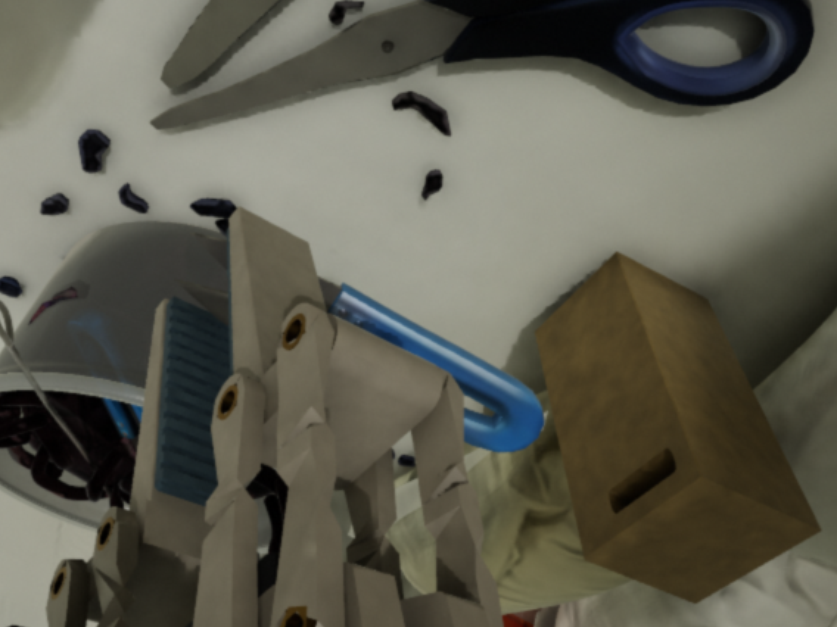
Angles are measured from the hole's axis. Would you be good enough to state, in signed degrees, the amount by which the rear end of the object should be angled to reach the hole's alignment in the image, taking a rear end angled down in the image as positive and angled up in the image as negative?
+4°

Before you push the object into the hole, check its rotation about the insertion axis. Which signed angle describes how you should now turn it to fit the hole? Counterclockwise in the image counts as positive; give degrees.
-11°

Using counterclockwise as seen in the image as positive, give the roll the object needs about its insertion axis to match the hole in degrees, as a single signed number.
-11

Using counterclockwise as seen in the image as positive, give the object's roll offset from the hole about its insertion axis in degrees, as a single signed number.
11

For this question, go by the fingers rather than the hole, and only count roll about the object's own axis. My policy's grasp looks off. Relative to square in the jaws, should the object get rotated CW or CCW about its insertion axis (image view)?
CW

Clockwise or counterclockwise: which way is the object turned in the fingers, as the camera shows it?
counterclockwise

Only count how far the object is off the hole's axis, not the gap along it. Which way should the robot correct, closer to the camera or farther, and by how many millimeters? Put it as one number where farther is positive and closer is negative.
-3.0 mm

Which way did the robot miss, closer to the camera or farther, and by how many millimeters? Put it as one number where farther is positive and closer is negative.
+3.0 mm

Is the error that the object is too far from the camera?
Yes

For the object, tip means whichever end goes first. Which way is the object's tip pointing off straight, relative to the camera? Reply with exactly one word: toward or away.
toward

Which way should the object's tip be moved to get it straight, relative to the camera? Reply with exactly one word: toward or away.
away
